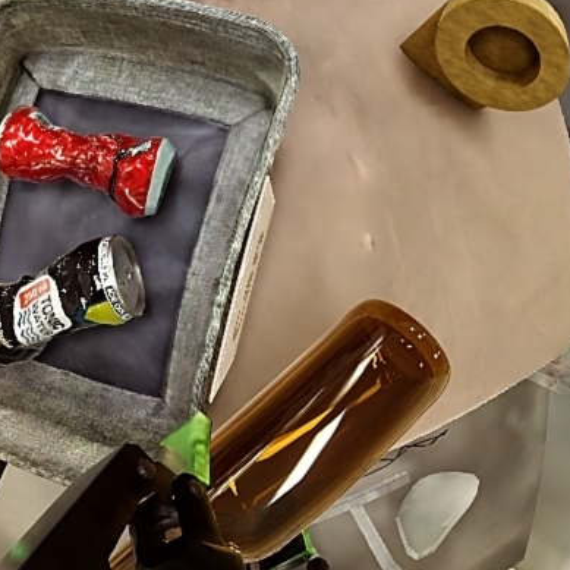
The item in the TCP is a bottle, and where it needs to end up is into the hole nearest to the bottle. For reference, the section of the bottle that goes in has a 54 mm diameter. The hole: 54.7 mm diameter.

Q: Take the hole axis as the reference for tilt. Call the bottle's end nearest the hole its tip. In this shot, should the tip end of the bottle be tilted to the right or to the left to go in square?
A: It should be tilted to the left.

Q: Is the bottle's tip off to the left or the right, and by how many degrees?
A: The right, 21°

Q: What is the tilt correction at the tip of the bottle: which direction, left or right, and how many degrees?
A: Left, 21°

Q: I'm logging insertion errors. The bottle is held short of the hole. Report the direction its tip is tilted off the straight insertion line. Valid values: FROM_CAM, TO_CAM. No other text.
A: FROM_CAM

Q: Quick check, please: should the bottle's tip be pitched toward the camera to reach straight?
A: Yes

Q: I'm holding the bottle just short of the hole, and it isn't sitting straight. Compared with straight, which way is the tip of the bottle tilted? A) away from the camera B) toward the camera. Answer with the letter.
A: A

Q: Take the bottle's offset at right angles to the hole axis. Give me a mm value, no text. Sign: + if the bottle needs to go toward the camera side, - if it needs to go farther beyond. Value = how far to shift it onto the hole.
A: 7.4

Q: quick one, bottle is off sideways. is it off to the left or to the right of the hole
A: to the left

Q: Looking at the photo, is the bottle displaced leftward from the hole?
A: Yes
